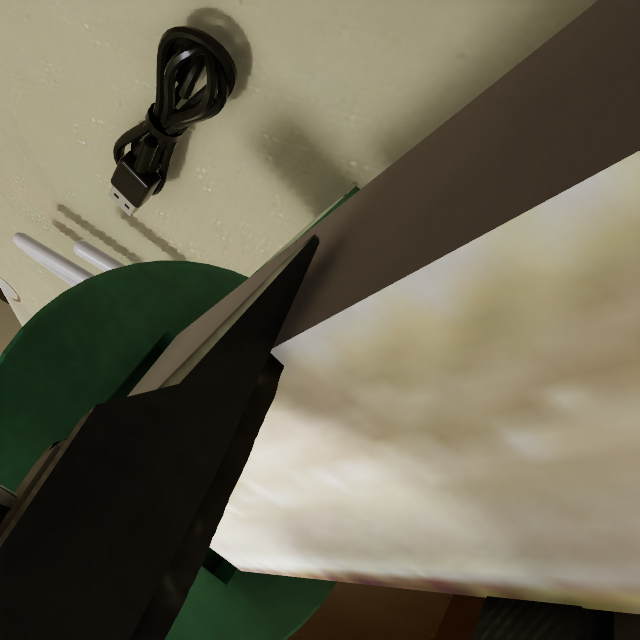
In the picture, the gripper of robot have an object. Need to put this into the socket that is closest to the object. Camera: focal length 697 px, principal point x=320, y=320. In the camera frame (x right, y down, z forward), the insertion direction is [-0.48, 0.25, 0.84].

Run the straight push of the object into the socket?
Yes. It's lined up and straight, so guide it straight in.
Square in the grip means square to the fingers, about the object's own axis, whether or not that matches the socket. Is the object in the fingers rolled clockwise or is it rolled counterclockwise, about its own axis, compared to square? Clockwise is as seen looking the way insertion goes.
clockwise
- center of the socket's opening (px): x=196, y=454
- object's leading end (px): x=208, y=450
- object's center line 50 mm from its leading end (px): x=304, y=421
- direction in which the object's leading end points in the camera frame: [-0.48, 0.26, 0.84]
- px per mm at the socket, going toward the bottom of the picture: 4.0
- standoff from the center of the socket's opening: 9.2 mm
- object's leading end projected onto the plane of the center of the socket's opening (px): x=195, y=453
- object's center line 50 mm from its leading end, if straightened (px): x=305, y=423
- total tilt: 0°
